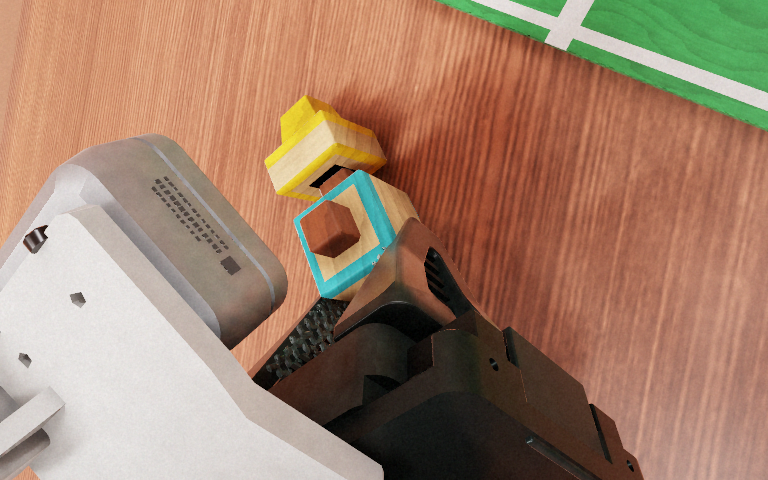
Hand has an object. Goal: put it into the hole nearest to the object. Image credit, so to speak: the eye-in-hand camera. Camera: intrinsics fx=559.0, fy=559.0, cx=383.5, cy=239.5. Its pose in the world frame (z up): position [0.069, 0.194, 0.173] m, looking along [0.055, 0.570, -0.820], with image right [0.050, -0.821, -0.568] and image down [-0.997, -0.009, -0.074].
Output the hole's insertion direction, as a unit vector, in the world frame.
[0.86, 0.52, 0.00]

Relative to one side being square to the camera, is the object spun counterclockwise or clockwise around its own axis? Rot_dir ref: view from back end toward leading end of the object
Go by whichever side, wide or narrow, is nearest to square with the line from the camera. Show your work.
Across its leading end, its midline runs from [326, 190] to [354, 169]
Square to the camera, that would run from [323, 187] to [357, 173]
So it's rolled about 26° counterclockwise
=> counterclockwise

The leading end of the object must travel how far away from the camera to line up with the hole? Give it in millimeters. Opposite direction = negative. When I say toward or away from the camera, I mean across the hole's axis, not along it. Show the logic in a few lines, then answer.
Leading end at [340, 180], hole at [333, 178]
Gap along the axis ≈ 1.8 mm
Pushed straight in, it lands at [338, 176]
Its miss has a component of 0.3 px closer to the camera
Scale that way ≈ 1.28 px/mm
Offset = 0.3 / 1.28 = 0.2 mm
=> 0.2

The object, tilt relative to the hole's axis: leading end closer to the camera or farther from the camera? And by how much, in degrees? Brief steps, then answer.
If it were straight, the object would be seen about 63° from end-on
It's seen about 58° from end-on
Its back end leans 63 - 58 = 5° closer to the camera, so its leading end points farther from the camera
=> farther, 5°

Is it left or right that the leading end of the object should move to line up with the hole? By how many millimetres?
left, 1.9 mm

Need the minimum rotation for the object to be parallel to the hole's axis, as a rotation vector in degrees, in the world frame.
[2, -4, -2]

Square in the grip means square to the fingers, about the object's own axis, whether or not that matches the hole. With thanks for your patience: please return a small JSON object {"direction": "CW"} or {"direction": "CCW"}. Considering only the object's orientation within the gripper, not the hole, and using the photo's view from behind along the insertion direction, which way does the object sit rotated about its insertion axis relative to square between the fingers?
{"direction": "CW"}

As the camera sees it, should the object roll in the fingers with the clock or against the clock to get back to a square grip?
against the clock

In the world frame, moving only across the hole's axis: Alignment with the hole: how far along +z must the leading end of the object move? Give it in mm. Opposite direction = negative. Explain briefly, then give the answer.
Move right ≈ -1.9 mm, along [0.44, -0.73, -0.52]
Move farther from the camera ≈ 0.2 mm, along [-0.27, 0.45, -0.85]
z: -1.9 × -0.52 + 0.2 × -0.85 = 0.8 mm
=> 0.8

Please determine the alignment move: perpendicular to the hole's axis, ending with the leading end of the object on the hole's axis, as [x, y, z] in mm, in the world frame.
[-0.9, 1.5, 0.8]

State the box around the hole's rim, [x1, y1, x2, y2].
[308, 164, 359, 191]

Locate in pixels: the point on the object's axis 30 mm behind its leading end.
[369, 248]

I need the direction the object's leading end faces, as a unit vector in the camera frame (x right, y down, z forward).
[-0.37, -0.83, 0.42]

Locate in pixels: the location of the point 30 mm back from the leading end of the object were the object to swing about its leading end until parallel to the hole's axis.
[370, 251]

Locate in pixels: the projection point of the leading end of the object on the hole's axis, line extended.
[335, 182]

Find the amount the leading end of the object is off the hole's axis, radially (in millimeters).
1.9 mm

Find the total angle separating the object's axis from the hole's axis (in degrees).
5°
